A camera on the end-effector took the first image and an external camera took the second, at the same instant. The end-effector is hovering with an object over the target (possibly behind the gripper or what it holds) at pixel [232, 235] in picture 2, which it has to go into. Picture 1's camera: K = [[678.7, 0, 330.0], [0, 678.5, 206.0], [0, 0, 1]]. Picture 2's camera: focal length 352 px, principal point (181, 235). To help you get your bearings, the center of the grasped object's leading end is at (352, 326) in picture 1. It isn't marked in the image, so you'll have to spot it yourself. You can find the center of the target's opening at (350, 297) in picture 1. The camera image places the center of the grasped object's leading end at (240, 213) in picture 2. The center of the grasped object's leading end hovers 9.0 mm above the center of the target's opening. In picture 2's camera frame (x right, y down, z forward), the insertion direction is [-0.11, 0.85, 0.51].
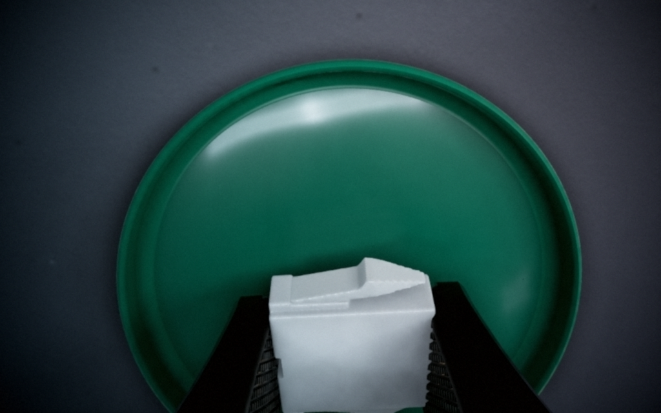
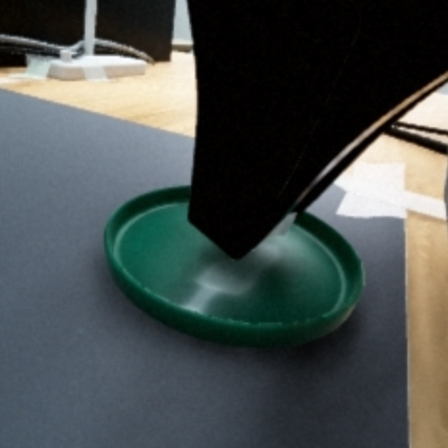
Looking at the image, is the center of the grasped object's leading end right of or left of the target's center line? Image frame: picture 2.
right
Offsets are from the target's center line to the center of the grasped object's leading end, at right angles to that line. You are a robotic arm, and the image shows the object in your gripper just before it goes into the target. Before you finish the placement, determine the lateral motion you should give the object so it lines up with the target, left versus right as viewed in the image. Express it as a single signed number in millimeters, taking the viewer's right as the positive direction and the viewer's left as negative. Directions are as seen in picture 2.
-1 mm
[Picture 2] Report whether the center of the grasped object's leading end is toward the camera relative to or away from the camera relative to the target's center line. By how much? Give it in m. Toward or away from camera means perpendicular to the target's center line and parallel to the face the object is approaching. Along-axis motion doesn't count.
toward, 0.001 m
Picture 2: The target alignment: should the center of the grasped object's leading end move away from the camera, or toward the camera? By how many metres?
away, 0.001 m
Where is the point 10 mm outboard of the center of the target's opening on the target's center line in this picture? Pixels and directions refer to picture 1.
(352, 322)
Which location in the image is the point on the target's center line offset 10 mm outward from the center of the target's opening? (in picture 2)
(237, 209)
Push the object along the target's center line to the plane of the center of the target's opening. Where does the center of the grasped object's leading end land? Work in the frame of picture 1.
(350, 303)
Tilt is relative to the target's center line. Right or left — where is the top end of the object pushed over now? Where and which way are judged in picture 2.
It is pushed over to the right.
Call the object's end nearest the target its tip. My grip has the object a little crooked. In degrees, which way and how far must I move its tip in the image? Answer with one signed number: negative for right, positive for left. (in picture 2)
-12°
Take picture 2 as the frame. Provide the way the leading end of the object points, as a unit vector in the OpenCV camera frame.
[-0.27, 0.73, 0.63]
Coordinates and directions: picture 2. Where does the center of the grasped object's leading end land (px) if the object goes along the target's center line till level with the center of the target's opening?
(235, 236)
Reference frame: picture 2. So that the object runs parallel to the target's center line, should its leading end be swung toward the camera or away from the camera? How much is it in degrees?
toward, 7°
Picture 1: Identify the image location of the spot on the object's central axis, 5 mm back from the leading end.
(353, 346)
